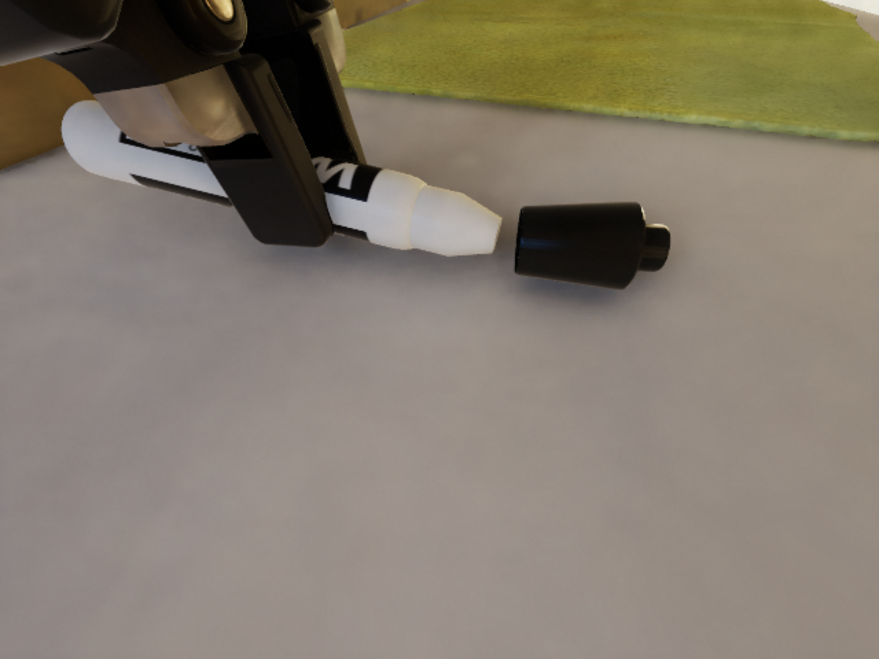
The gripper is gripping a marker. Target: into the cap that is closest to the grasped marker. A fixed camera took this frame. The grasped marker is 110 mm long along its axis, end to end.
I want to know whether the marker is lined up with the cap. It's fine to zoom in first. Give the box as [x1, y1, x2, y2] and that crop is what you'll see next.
[270, 60, 570, 360]
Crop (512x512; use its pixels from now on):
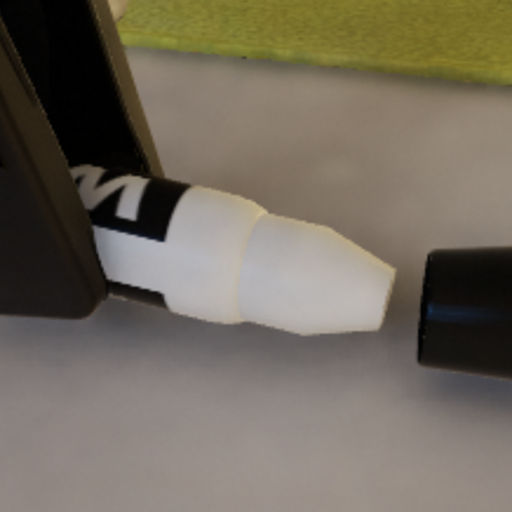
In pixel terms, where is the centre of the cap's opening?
(425, 309)
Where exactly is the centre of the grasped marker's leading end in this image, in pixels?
(387, 299)
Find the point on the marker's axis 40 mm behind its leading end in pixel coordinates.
(113, 232)
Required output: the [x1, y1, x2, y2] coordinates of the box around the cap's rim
[419, 251, 433, 364]
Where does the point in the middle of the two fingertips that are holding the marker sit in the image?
(84, 265)
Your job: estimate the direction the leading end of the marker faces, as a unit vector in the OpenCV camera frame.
[0.95, 0.27, -0.14]
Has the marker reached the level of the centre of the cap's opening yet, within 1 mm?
No
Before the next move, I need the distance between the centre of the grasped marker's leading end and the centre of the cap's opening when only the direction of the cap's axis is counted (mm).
5.1 mm
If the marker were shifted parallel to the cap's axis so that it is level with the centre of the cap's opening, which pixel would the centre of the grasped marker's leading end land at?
(426, 302)
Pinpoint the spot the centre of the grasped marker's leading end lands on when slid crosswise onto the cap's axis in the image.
(386, 306)
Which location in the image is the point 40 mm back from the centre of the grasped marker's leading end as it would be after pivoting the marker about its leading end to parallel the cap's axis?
(101, 284)
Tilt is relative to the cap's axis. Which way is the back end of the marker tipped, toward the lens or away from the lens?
Away from the lens
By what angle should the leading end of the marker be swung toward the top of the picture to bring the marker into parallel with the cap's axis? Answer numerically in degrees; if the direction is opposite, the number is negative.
10
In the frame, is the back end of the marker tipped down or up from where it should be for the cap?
up
